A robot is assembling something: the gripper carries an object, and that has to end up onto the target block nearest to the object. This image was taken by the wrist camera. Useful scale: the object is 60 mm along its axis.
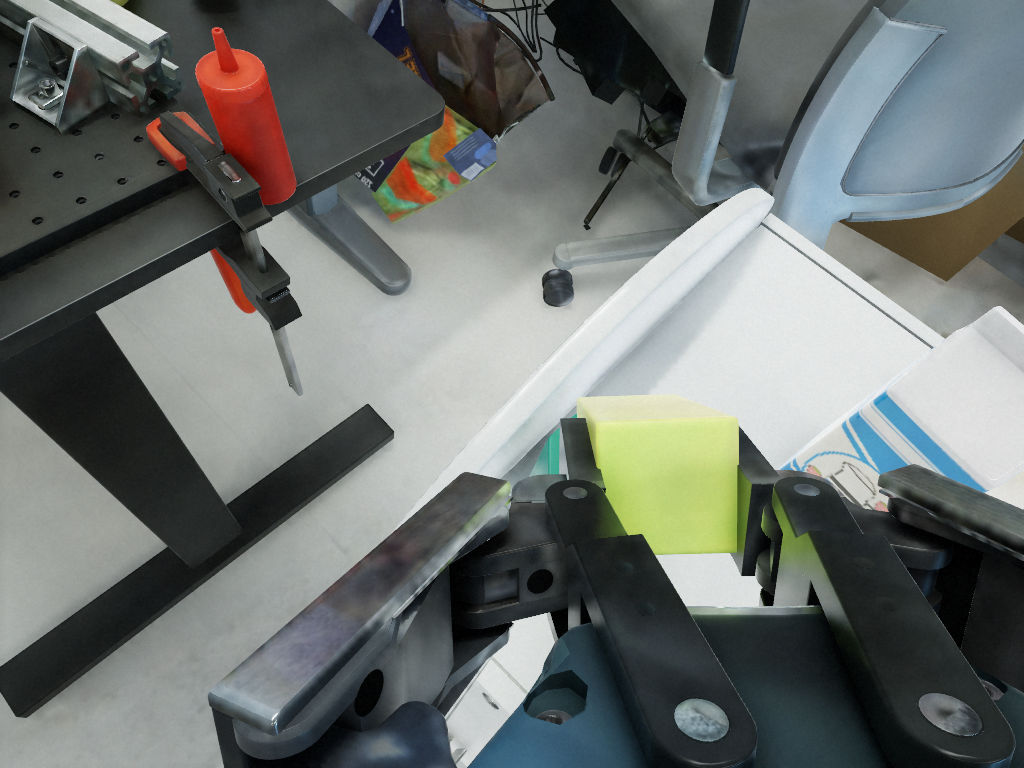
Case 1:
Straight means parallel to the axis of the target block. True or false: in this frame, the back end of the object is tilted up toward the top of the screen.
False
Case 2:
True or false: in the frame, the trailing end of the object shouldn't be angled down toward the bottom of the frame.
True
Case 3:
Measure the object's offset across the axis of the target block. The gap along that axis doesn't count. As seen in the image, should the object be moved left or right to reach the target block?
Left
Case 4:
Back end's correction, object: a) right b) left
a
